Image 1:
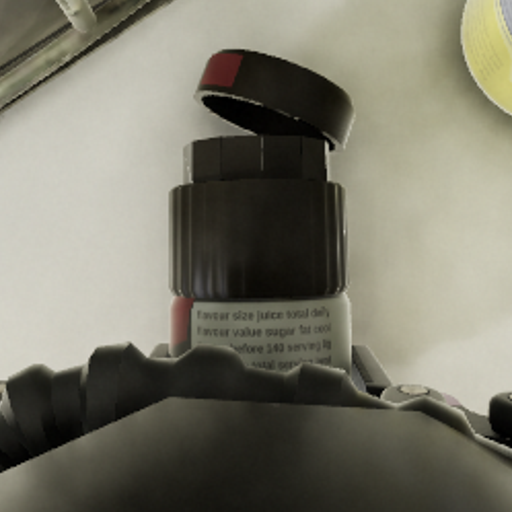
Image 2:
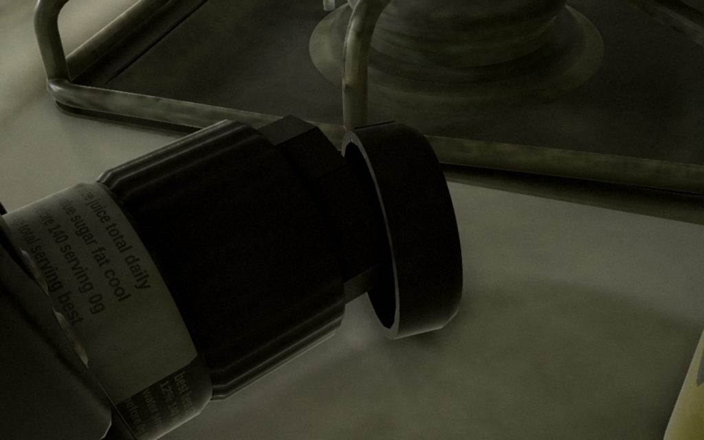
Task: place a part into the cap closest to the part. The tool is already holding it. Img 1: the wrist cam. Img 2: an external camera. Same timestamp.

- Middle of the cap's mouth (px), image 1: [267, 124]
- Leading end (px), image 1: [256, 146]
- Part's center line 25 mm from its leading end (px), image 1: [258, 249]
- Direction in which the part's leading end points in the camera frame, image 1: [-0.02, -0.99, 0.15]
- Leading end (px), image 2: [324, 205]
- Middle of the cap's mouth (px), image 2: [367, 235]
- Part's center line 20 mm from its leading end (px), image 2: [230, 252]
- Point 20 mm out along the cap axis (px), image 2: [267, 256]
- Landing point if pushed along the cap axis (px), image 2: [365, 196]
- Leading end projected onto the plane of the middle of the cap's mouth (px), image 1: [267, 116]
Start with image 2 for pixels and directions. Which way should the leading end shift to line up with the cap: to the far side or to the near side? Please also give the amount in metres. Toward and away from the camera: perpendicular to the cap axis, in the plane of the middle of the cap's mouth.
0.0059 m to the far side
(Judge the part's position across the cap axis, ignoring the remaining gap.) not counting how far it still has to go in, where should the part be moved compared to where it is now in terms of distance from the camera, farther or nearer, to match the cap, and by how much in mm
farther, 5.9 mm
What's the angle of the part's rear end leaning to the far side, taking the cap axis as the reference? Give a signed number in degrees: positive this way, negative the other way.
-16
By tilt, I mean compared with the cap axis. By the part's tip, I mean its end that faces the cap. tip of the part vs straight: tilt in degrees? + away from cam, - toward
+16°
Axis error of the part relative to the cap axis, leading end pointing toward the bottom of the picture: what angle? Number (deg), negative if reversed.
-15
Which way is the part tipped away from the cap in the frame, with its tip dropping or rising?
rising
